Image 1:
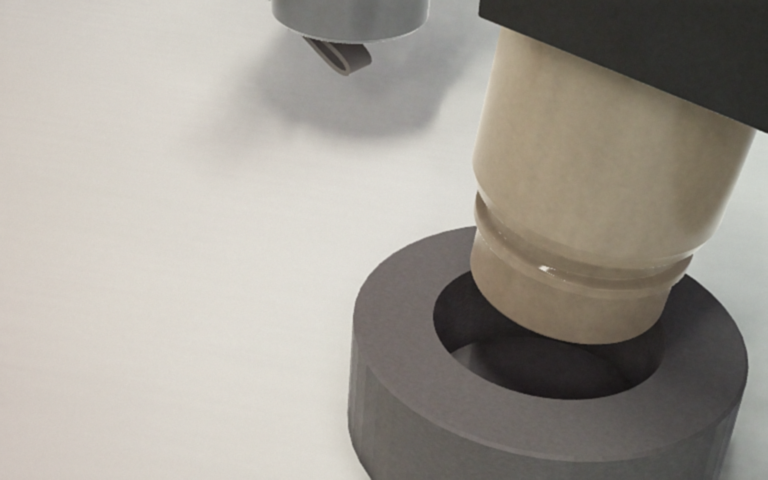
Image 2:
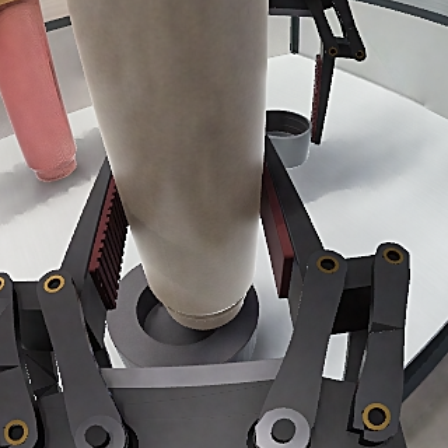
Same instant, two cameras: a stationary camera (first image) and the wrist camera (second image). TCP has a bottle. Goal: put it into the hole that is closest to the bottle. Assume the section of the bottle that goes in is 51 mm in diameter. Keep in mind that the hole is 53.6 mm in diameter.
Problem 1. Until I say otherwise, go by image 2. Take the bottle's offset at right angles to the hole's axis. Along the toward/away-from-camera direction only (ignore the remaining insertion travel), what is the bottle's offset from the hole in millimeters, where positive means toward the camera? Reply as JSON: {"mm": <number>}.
{"mm": -3.7}
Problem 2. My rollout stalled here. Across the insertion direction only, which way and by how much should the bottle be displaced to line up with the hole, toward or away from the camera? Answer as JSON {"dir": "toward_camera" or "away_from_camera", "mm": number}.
{"dir": "toward_camera", "mm": 3.7}
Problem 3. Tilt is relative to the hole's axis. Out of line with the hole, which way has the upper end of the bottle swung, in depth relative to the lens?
Toward the lens
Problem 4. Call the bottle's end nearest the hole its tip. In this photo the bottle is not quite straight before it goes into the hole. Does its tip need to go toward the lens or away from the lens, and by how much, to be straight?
Toward the lens, 6.8°
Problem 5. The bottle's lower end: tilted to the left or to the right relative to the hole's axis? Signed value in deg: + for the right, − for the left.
1.2
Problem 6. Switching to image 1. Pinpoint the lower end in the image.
(566,277)
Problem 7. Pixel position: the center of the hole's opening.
(549,324)
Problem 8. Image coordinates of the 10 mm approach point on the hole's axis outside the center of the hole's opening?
(554,288)
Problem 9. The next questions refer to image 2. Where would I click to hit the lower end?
(203,293)
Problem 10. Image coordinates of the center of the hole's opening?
(181,305)
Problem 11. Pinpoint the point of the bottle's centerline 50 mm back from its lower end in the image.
(197,240)
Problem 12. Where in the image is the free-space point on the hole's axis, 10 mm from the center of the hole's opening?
(179,295)
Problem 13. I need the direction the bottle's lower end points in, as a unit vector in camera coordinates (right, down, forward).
[0.08, 0.68, 0.73]
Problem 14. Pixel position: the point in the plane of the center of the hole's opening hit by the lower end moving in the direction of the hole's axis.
(204,297)
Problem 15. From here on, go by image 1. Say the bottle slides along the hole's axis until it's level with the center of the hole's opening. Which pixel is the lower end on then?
(564,292)
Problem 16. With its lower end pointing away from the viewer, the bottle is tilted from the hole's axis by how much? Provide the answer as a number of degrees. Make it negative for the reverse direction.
3.9
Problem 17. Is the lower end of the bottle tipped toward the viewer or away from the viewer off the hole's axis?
Away
